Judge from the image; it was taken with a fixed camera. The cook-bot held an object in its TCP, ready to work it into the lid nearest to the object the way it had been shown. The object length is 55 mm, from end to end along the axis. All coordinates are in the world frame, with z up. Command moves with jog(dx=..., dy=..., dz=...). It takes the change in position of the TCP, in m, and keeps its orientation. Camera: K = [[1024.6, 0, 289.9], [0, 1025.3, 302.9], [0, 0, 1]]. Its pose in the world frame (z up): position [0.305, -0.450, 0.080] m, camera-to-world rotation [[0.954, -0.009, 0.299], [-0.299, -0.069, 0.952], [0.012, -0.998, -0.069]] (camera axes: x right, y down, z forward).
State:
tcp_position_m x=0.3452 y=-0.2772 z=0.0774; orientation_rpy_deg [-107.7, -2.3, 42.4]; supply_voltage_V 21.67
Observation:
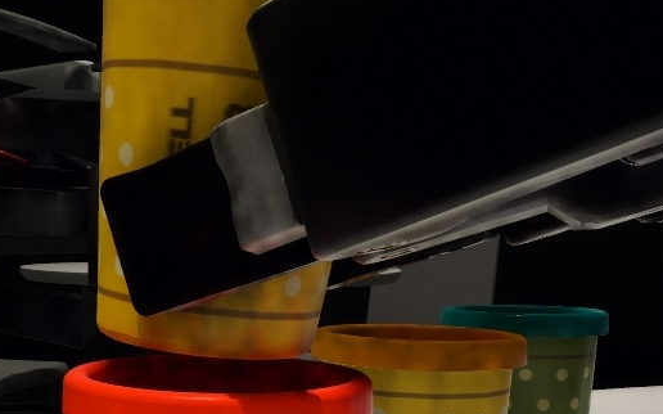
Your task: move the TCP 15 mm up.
jog(dx=0.0000, dy=0.0000, dz=0.0150)
